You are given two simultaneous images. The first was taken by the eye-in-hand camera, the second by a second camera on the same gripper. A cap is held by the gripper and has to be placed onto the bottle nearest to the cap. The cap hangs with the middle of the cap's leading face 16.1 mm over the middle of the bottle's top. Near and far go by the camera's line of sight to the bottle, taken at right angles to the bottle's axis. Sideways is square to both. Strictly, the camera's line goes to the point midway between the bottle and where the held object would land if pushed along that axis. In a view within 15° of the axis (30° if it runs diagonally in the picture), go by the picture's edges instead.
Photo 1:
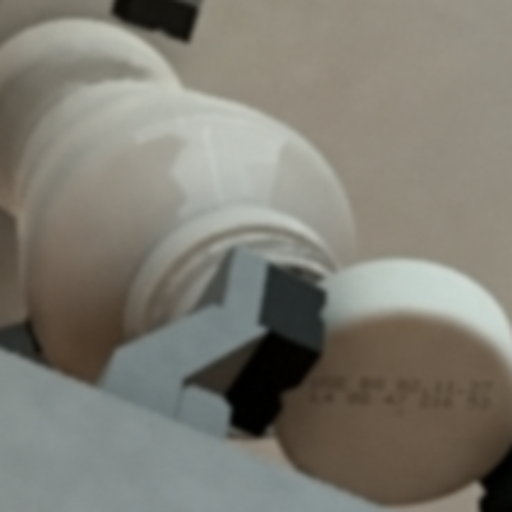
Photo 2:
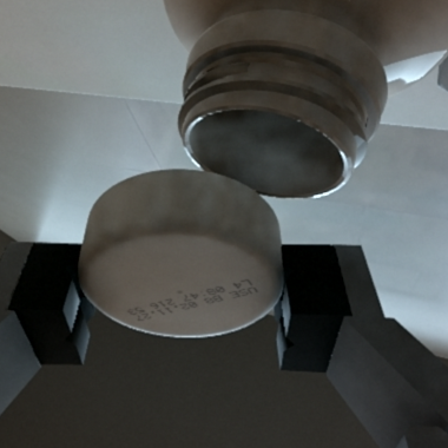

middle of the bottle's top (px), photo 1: [269, 353]
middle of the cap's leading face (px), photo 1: [393, 364]
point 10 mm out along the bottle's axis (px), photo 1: [290, 378]
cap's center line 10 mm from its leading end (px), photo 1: [397, 403]
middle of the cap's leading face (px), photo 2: [182, 236]
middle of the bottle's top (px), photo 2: [262, 159]
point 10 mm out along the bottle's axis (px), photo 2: [250, 205]
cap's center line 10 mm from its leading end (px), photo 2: [180, 278]
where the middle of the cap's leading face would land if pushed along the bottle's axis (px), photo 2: [204, 168]
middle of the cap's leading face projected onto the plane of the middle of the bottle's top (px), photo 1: [352, 326]
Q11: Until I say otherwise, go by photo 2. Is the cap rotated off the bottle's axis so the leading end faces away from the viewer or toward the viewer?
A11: away
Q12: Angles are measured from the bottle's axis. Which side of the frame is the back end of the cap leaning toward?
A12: Right
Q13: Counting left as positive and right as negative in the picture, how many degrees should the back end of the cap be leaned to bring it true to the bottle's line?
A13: 12°
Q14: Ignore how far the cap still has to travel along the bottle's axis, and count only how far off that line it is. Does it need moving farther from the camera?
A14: No.
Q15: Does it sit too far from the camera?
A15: Yes.
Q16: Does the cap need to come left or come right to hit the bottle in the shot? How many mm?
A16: Right, 10.7 mm
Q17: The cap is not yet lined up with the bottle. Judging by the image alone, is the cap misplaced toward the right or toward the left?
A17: Toward the left
